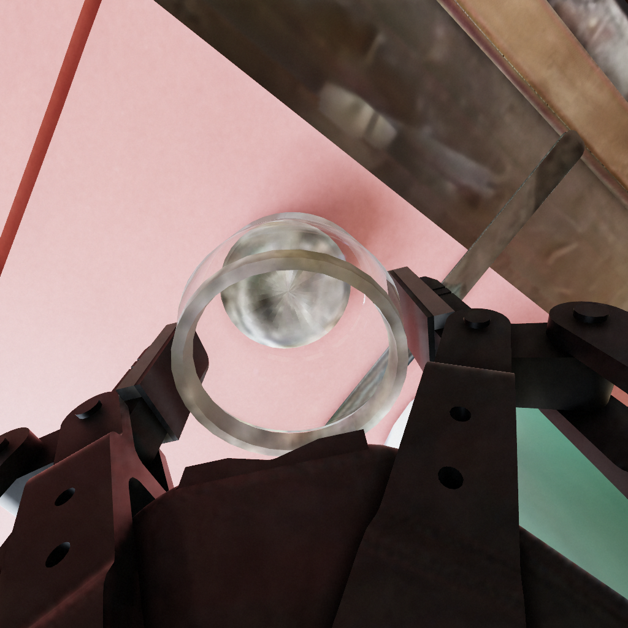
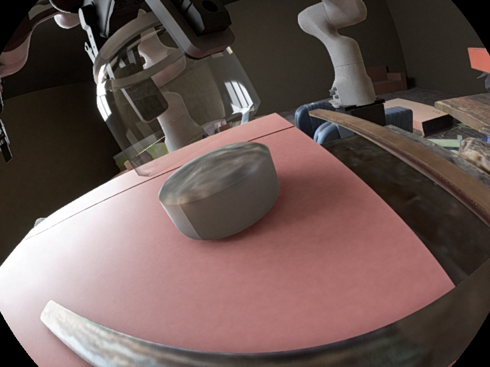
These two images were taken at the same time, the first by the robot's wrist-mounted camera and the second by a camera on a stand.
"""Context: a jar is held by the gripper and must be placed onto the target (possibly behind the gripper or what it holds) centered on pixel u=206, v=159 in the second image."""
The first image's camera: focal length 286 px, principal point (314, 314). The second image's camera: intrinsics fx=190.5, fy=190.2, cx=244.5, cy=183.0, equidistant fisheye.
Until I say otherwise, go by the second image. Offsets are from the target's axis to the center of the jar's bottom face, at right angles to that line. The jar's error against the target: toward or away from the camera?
Toward
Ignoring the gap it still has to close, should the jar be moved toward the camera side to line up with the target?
No
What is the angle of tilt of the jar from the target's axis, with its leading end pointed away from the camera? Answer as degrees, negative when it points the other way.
-4
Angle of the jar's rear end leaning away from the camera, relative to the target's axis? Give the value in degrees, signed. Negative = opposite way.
4
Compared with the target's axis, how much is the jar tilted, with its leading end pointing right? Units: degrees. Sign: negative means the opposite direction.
7
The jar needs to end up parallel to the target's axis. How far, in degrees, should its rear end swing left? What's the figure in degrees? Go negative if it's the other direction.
-7
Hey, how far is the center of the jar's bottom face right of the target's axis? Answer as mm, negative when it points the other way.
1
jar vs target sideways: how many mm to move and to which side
1 mm, left
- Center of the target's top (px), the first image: (288, 291)
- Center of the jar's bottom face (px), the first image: (294, 295)
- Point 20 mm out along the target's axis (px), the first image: (291, 301)
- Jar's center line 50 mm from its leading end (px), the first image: (293, 349)
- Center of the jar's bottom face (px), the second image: (200, 140)
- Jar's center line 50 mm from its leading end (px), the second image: (157, 64)
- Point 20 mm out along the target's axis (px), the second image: (192, 127)
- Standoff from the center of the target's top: 12 mm
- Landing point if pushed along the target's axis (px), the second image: (209, 159)
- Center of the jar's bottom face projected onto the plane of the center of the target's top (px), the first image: (292, 289)
